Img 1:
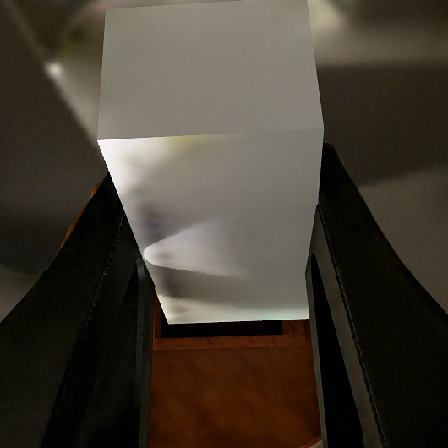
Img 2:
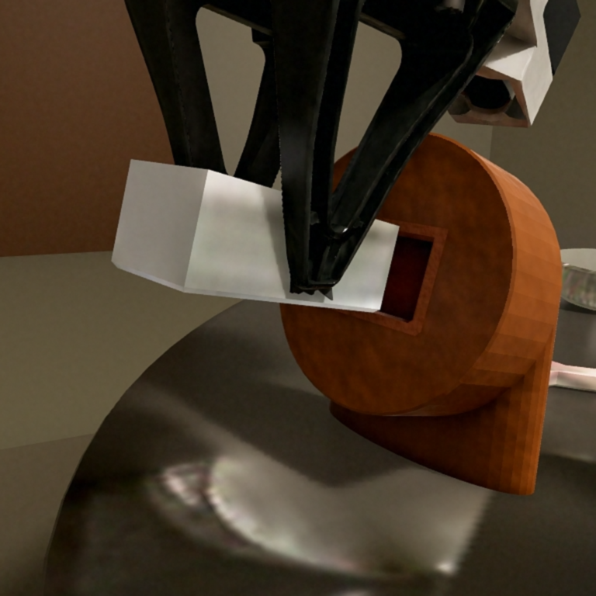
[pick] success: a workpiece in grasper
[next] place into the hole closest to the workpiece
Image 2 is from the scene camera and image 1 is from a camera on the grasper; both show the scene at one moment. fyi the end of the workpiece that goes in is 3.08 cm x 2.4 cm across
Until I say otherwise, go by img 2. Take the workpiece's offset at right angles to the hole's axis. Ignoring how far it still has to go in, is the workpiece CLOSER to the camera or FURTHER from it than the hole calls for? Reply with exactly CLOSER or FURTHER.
FURTHER
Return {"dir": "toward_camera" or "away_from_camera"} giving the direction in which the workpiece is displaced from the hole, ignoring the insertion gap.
{"dir": "away_from_camera"}
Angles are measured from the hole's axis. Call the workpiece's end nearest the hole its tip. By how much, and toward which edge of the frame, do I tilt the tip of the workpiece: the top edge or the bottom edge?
3° toward the bottom edge
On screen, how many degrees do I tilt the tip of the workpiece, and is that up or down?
3°, down
